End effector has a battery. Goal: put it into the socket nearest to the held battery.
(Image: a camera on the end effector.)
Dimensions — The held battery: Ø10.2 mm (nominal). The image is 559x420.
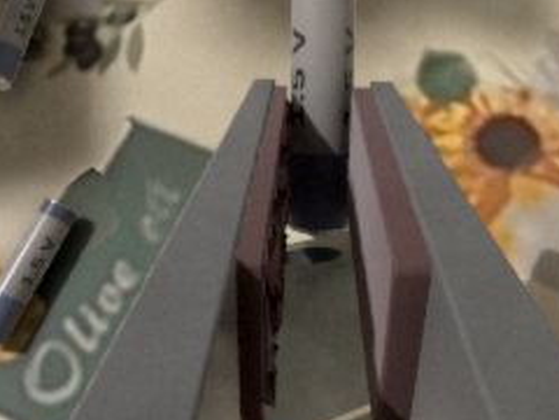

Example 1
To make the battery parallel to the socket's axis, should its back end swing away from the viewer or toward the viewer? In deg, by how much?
toward, 1°
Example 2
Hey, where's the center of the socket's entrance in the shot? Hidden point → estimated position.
(308, 255)
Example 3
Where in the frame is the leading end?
(318, 235)
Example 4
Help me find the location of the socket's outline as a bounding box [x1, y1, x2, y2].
[276, 247, 341, 264]
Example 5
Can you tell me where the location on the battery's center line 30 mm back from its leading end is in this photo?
(322, 52)
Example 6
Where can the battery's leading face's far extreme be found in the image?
(318, 229)
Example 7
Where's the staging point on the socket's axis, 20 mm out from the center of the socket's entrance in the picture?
(299, 138)
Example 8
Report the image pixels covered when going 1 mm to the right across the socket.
5.8
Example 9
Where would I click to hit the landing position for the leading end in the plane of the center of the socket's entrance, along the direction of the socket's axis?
(320, 254)
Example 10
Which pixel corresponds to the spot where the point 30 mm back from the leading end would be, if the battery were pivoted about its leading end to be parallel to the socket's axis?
(305, 53)
